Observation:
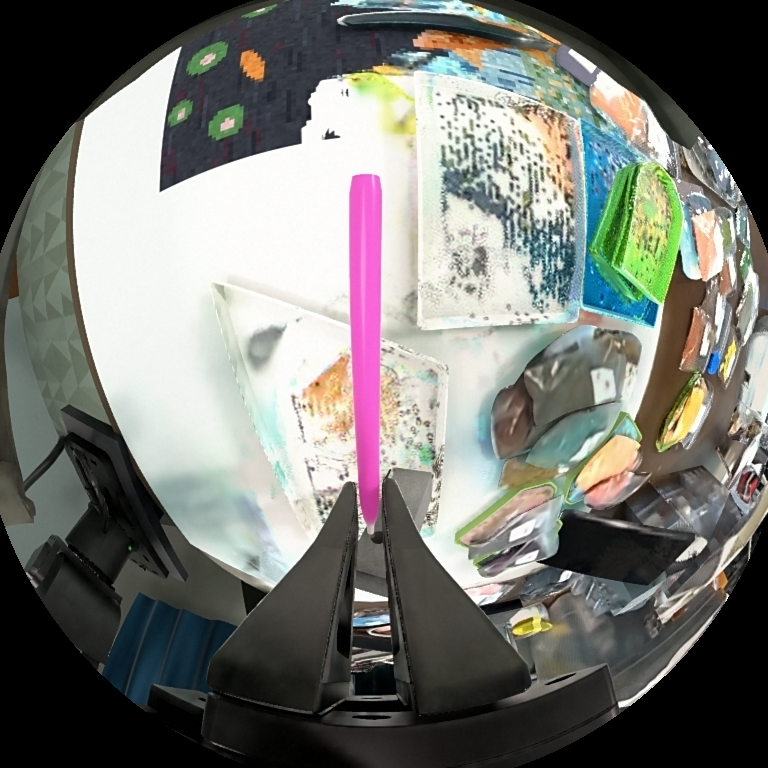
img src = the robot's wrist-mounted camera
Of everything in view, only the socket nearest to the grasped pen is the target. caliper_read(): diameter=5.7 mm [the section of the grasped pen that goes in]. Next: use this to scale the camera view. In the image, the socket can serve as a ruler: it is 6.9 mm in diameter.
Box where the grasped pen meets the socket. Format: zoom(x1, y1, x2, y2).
zoom(330, 480, 430, 580)
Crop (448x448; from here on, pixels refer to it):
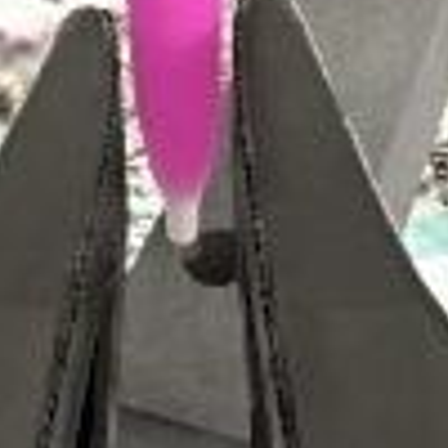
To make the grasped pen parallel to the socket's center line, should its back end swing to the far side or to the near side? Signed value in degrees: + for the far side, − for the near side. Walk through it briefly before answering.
Leading end at x=182, y=231
30 mm back along its center line: x=175, y=35
If it were straight, that would be at x=132, y=8
The difference has a component of 30.6 px to the near side
At about 8.57 px/mm, that's 30.6 / 8.57 = 3.6 mm
Its back end leans asin(3.6 / 30) = 7° that way, so its leading end points to the far side
Final answer: 7
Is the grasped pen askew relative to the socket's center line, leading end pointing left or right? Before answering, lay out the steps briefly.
Leading end at x=182, y=231
30 mm back along its center line: x=175, y=35
If it were straight, that would be at x=132, y=8
The difference has a component of 36.2 px right
At about 12.79 px/mm, that's 36.2 / 12.79 = 2.8 mm
Its back end leans asin(2.8 / 30) = 5° that way, so its leading end points left
Final answer: left
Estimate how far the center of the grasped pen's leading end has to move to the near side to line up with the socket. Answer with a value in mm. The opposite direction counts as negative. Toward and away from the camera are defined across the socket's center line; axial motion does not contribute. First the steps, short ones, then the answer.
Leading end at x=182, y=231, socket at x=218, y=257
Gap along the axis ≈ 2.5 mm
Pushed straight in, it lands at x=186, y=246
Its miss has a component of 16.9 px to the far side
Scale that way ≈ 8.13 px/mm
Offset = 16.9 / 8.13 = 2.1 mm
Final answer: 2.1
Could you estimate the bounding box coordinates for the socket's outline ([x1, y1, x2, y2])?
[181, 229, 255, 286]
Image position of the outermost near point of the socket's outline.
x=225, y=285
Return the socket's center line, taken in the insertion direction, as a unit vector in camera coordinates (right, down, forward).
[0.10, 0.91, 0.39]
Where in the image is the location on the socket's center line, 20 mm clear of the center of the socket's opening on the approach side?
x=191, y=123
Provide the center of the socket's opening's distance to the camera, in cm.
12.4 cm
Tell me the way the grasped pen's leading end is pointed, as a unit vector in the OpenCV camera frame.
[-0.01, 0.88, 0.48]
